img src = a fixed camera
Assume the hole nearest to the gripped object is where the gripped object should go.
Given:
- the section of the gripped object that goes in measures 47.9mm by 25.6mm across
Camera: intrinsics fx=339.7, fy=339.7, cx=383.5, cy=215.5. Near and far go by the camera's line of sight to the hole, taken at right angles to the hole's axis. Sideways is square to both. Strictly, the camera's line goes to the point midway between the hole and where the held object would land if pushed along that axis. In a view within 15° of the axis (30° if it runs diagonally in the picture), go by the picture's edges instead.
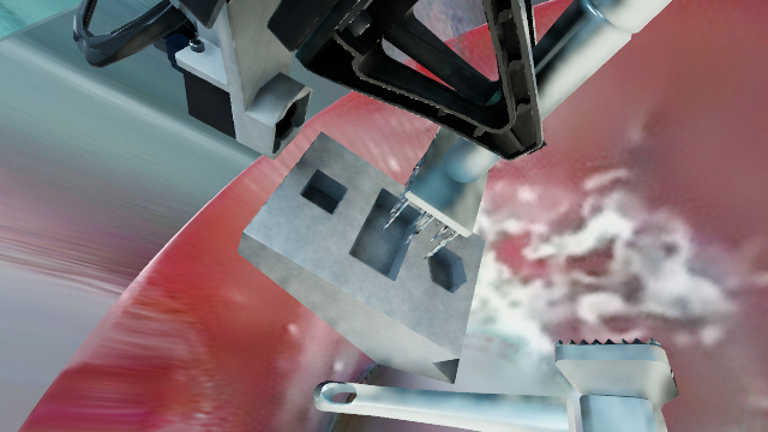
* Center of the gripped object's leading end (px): [417, 212]
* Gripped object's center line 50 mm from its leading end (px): [480, 146]
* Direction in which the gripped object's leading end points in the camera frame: [-0.42, 0.51, 0.75]
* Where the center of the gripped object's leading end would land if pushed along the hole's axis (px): [386, 238]
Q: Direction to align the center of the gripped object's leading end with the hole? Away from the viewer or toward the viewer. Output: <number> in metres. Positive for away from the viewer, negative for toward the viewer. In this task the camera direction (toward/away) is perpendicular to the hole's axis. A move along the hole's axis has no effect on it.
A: 0.0042
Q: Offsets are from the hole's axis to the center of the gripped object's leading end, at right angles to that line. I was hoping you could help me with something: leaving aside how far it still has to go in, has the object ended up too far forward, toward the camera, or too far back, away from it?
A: forward
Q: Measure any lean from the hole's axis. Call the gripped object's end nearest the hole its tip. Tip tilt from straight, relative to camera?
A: 3.1° toward the camera.
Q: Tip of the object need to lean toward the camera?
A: No
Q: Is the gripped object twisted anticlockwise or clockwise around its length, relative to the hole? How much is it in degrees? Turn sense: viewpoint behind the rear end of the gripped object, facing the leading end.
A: Clockwise, 3.1 degrees
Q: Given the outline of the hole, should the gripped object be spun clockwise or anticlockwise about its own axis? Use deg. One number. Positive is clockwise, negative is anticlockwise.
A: -3.1
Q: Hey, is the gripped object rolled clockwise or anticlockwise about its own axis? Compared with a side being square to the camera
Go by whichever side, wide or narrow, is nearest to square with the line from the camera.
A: Anticlockwise
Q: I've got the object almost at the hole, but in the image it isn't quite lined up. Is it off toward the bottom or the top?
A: bottom
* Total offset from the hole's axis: 0.0049 m
